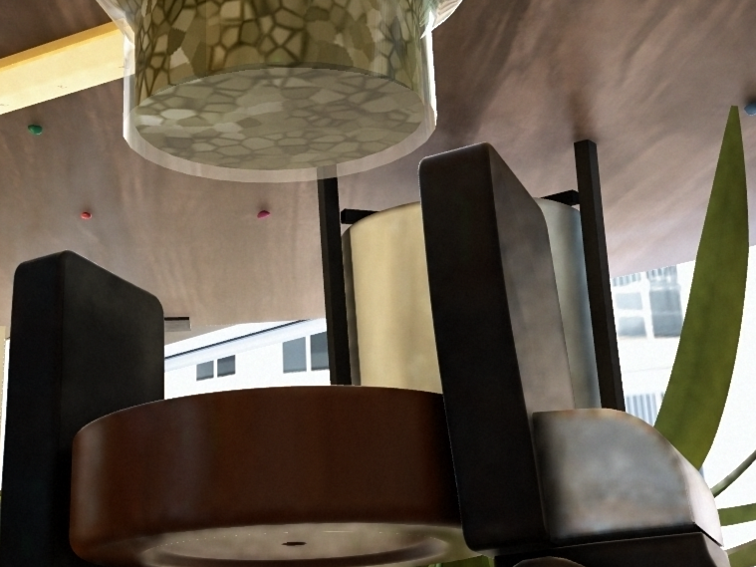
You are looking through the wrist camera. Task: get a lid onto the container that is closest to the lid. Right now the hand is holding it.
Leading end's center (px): [290, 437]
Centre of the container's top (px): [279, 133]
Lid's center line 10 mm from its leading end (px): [293, 536]
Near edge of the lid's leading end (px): [289, 381]
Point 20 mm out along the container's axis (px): [284, 300]
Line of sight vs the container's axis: 69°
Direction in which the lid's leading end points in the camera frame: [-0.02, -0.92, 0.39]
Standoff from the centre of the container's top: 35.7 mm
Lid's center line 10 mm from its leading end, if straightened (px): [294, 537]
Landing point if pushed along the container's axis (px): [280, 120]
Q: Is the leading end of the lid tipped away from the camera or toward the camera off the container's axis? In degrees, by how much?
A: 6° away
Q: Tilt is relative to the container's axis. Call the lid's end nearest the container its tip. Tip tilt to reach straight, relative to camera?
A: 6° toward the camera.
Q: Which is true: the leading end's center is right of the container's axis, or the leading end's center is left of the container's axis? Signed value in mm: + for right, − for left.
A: 0.2
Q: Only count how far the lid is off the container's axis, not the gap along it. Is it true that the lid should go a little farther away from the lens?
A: Yes
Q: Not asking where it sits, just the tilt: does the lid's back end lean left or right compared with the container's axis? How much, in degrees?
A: 0°
